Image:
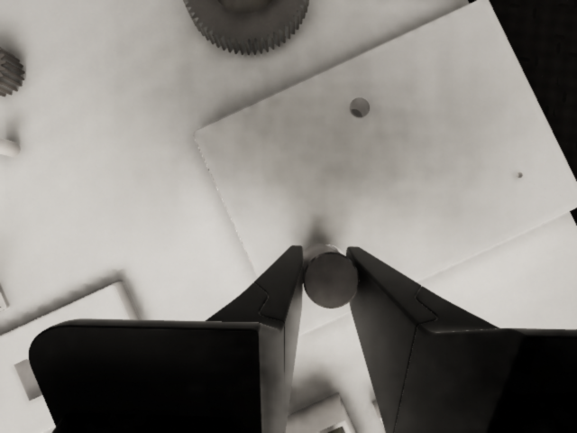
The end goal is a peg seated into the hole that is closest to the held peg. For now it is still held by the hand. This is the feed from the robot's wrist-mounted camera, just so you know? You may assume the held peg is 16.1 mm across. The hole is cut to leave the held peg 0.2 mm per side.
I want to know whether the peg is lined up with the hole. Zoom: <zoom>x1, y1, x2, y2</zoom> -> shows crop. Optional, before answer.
<zoom>280, 220, 380, 320</zoom>
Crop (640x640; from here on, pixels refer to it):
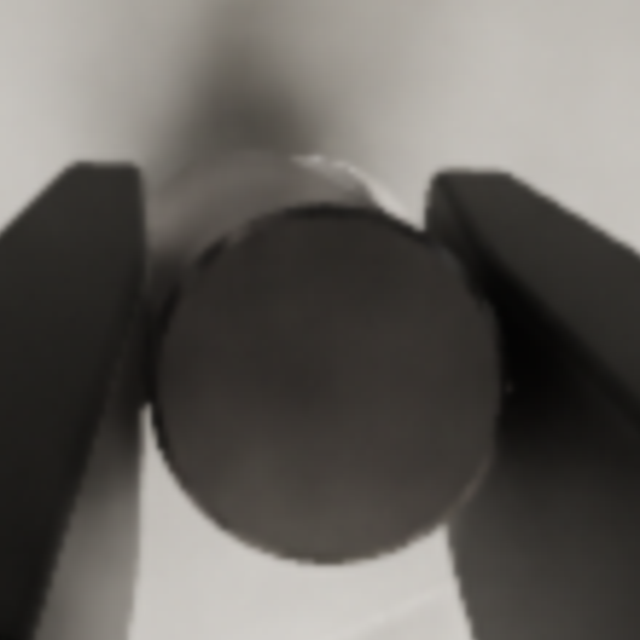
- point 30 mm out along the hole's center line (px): [365, 348]
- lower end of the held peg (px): [246, 264]
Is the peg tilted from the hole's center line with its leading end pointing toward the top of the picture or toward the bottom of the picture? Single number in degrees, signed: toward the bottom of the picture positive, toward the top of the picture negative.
1
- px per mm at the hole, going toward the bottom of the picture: 14.1
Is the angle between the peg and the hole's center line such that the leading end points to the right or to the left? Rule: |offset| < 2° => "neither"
neither
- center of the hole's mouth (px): [302, 276]
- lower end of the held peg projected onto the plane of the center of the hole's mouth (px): [242, 260]
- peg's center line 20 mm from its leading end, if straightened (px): [276, 307]
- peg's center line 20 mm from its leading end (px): [271, 301]
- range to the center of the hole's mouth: 14.2 cm
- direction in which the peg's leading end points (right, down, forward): [0.02, 0.04, 1.00]
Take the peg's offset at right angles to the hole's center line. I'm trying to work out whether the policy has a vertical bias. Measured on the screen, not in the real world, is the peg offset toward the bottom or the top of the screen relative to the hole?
Top
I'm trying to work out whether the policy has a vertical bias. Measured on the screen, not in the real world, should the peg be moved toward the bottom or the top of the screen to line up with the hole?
Bottom
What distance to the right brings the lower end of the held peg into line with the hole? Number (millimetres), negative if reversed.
4
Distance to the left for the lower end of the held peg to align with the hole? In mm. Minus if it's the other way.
-4
